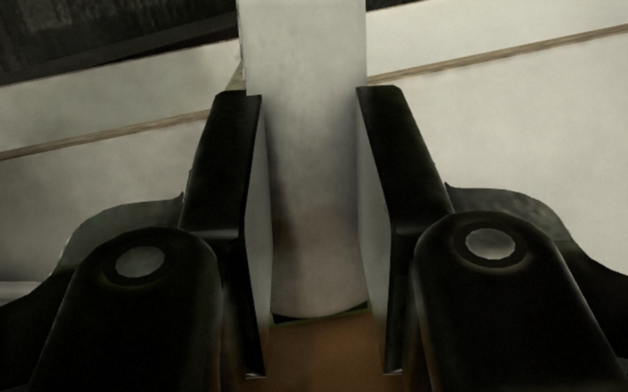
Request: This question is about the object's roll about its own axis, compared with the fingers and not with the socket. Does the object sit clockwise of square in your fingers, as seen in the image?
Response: No
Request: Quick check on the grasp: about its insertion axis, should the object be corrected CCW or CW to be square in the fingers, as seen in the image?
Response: CW
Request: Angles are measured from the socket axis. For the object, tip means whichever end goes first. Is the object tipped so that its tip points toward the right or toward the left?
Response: Its tip points toward the left.
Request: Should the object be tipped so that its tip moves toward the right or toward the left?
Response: Its tip should move toward the right.
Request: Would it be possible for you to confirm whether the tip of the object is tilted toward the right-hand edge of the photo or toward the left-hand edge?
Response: It is tilted toward the left-hand edge.
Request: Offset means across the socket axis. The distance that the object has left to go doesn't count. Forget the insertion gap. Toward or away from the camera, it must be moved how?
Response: Away from the camera
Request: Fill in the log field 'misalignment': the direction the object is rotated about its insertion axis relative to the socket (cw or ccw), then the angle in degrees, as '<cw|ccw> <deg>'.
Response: ccw 7
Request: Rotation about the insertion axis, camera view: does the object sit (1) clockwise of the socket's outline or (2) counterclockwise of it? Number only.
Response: 2
